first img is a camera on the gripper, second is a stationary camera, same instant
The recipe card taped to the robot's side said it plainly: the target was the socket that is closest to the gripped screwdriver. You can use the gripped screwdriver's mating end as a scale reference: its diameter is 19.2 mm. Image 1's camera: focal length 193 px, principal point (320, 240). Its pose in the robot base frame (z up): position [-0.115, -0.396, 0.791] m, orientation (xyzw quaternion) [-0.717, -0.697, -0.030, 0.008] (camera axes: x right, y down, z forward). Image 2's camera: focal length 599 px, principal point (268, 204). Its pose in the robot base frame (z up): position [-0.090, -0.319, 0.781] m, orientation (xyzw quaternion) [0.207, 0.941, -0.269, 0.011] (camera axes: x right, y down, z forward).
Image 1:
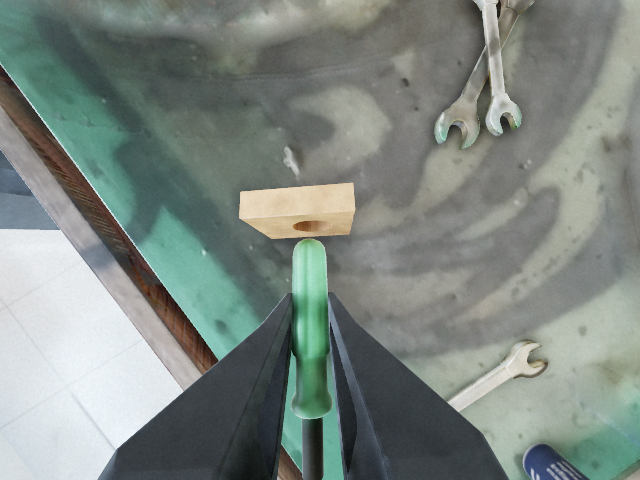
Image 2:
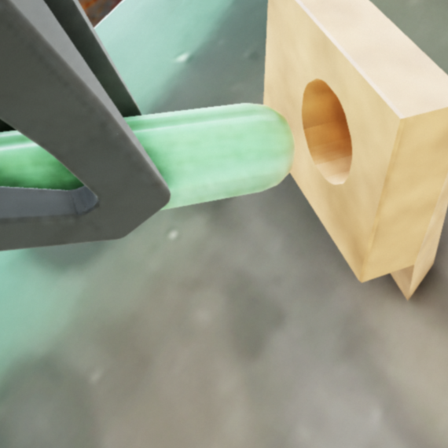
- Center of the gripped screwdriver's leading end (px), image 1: (309, 240)
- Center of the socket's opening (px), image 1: (312, 226)
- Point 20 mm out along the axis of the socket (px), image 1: (313, 259)
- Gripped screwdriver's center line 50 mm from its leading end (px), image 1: (310, 331)
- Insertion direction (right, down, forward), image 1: [-0.04, -0.98, 0.21]
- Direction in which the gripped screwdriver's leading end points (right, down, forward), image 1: [-0.03, -0.94, 0.34]
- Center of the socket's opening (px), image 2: (325, 132)
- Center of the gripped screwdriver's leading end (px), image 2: (288, 142)
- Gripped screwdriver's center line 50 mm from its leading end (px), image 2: (53, 178)
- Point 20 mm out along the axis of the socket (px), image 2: (240, 154)
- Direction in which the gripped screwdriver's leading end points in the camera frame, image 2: [0.90, -0.18, 0.39]
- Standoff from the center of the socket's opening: 8 mm
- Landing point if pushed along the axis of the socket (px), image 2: (319, 134)
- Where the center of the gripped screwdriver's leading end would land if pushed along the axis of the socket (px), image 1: (309, 227)
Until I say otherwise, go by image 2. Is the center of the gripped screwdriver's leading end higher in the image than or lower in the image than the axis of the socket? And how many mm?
0 mm
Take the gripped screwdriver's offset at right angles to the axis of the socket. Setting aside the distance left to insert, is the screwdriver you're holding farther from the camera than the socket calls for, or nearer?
Farther
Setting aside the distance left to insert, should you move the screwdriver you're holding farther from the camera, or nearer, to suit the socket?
Nearer
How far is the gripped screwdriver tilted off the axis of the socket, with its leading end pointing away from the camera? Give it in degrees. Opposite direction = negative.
5
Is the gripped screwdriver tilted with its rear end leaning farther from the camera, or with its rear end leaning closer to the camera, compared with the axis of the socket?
Closer
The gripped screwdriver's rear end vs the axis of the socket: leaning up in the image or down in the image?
Up
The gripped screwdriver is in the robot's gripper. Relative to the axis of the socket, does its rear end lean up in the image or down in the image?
Up
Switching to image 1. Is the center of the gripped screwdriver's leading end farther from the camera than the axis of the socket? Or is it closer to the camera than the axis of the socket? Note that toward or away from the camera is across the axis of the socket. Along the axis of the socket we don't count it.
Farther
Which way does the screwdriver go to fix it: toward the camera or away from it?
Toward the camera, 3 mm.
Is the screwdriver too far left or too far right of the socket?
left
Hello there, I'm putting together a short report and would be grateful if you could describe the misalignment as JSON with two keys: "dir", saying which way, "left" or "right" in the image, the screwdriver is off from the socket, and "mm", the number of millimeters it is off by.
{"dir": "left", "mm": 2}
